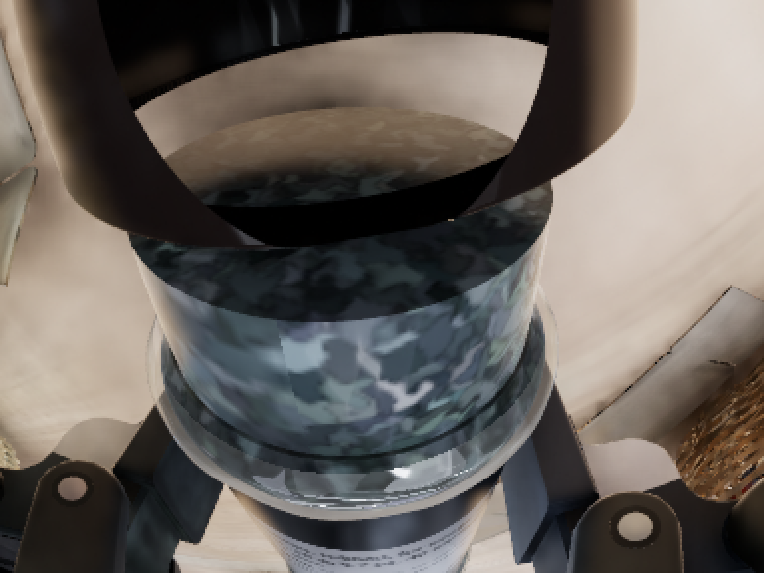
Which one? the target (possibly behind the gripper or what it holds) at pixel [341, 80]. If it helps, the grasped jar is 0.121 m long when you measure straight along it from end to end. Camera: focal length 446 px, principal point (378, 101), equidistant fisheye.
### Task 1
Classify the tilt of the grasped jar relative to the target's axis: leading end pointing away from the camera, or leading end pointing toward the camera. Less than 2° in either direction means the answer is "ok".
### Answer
ok

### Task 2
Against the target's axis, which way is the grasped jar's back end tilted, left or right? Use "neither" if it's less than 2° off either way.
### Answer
left

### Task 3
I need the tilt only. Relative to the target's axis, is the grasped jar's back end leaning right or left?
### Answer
left

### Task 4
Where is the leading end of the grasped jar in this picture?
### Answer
(336, 171)

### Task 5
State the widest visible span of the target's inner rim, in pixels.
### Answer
483

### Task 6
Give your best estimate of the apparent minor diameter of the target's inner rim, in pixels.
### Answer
154

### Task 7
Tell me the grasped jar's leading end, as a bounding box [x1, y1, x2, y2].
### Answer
[126, 107, 552, 322]

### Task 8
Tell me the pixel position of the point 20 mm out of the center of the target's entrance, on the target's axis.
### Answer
(371, 257)

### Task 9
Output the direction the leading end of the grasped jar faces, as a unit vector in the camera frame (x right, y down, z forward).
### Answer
[-0.03, -0.96, -0.29]

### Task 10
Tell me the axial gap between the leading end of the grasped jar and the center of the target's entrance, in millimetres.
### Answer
9.1

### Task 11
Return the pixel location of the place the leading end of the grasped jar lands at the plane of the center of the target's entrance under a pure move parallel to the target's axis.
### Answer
(320, 82)
